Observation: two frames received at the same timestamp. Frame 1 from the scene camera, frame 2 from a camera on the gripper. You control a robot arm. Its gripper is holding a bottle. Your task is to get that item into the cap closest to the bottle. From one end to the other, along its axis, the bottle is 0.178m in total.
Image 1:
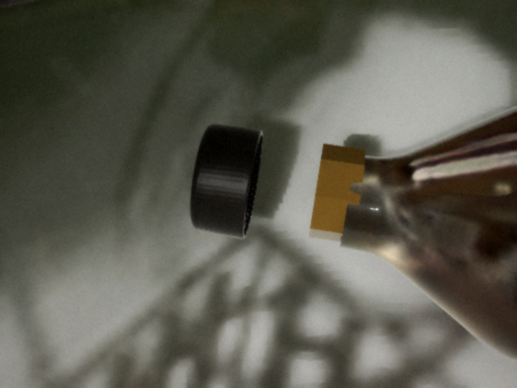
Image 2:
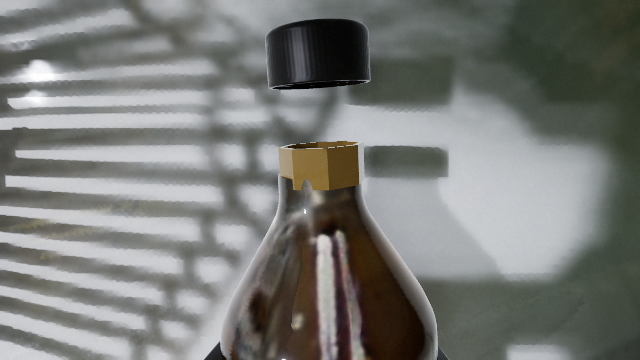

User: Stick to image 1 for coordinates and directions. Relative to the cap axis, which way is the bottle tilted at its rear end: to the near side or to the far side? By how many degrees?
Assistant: 2° to the near side

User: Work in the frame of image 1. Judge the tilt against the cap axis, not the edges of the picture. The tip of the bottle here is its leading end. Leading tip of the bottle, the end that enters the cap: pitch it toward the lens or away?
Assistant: Toward the lens
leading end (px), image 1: (315, 190)

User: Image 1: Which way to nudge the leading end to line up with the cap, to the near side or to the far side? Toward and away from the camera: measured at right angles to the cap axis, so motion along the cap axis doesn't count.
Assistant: far side

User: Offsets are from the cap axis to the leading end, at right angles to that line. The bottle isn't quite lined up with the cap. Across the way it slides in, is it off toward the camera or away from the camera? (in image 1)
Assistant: toward
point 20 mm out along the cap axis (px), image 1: (323, 196)
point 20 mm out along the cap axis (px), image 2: (323, 150)
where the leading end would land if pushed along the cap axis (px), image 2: (317, 83)
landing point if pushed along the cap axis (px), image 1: (252, 180)
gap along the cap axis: 1.75 cm
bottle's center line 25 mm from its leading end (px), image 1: (407, 203)
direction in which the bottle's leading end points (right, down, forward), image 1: [-0.98, -0.15, 0.11]
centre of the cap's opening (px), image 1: (252, 185)
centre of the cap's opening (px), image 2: (319, 84)
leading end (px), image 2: (321, 143)

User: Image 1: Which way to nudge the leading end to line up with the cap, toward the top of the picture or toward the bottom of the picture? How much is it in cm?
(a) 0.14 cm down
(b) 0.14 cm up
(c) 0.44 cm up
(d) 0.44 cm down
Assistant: a

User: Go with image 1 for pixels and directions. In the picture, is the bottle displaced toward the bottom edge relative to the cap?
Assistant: No
